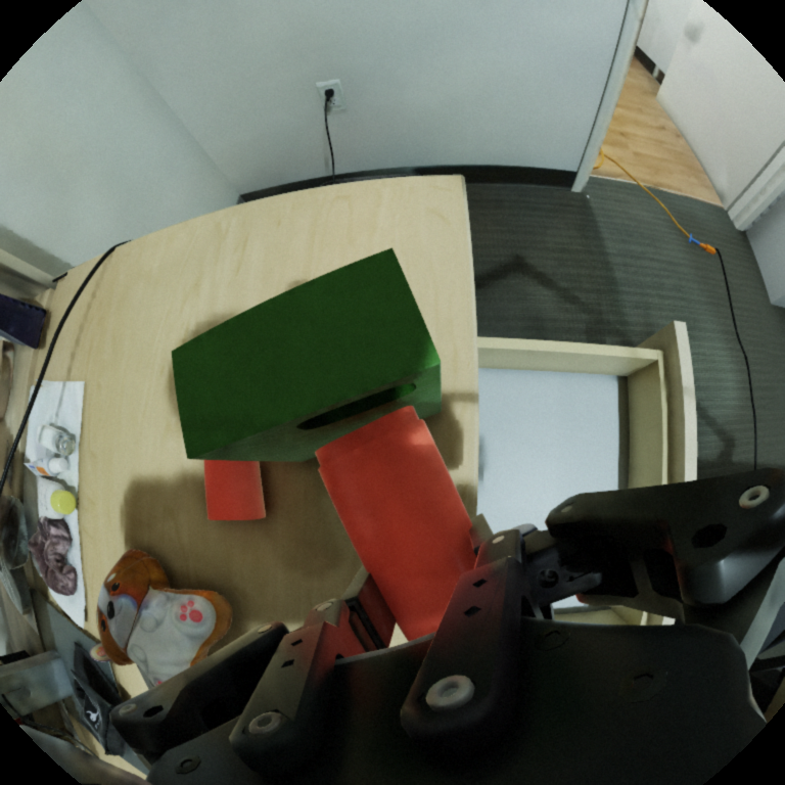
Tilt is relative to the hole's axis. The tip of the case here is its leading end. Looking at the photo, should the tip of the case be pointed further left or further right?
It should be pointed further right.
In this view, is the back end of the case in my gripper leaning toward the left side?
No
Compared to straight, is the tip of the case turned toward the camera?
No
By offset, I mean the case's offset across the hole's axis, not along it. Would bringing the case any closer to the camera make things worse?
No
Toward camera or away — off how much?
10.7 mm away from the camera.
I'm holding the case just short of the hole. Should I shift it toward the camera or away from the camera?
I should shift it toward the camera.
